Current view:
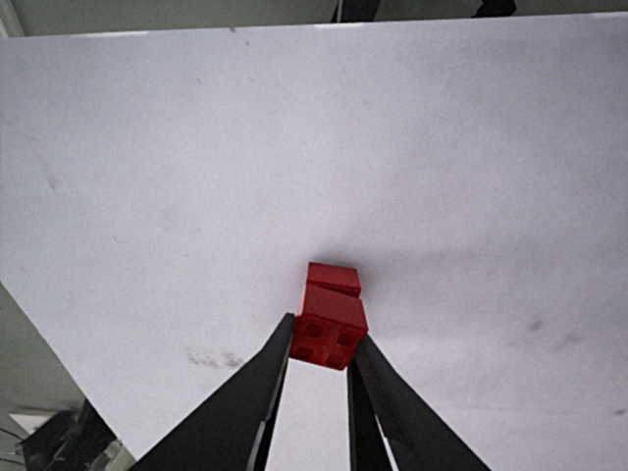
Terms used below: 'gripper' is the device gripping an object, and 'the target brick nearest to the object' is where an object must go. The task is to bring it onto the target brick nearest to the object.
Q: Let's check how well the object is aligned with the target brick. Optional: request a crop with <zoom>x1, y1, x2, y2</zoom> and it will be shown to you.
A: <zoom>270, 240, 390, 360</zoom>
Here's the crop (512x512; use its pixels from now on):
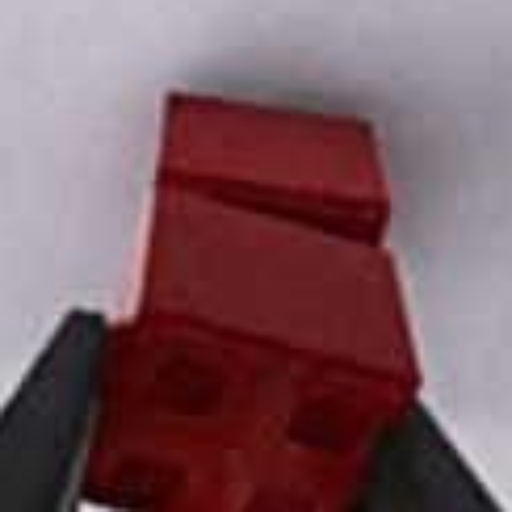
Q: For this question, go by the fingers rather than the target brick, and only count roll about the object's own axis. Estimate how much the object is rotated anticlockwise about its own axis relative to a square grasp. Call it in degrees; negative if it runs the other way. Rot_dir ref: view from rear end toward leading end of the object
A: -9
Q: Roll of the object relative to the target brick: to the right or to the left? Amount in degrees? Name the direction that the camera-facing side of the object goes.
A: 9° right
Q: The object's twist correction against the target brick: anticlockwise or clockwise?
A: The twist correction is anticlockwise.
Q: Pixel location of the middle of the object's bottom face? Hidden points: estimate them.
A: x=235, y=307
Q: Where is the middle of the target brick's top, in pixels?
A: x=253, y=288
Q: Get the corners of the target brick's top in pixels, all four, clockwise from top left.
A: x=162, y=185, x=385, y=220, x=336, y=381, x=134, y=350
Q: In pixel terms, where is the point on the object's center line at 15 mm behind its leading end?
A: x=235, y=407
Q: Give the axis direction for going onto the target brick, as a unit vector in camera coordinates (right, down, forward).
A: [0.05, -0.40, 0.91]
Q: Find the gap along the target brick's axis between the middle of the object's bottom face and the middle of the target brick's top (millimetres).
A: 3.4
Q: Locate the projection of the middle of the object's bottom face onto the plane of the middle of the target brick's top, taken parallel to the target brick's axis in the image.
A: x=235, y=288
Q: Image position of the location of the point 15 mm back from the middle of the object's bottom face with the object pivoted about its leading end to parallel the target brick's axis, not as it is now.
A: x=235, y=406
